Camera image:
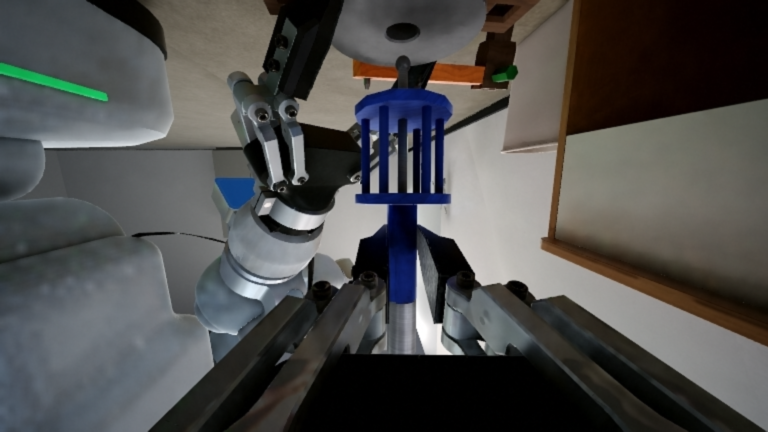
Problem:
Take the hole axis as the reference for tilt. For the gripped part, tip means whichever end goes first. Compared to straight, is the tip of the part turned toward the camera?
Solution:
No

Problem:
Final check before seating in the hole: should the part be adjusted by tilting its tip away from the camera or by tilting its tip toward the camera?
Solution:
It should be adjusted by tilting its tip 7° toward the camera.

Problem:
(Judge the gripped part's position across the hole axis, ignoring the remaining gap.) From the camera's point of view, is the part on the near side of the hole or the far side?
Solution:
The near side.

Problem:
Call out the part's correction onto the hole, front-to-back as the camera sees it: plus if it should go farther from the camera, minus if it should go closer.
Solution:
+1.6 mm

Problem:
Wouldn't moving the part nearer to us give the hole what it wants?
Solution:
No
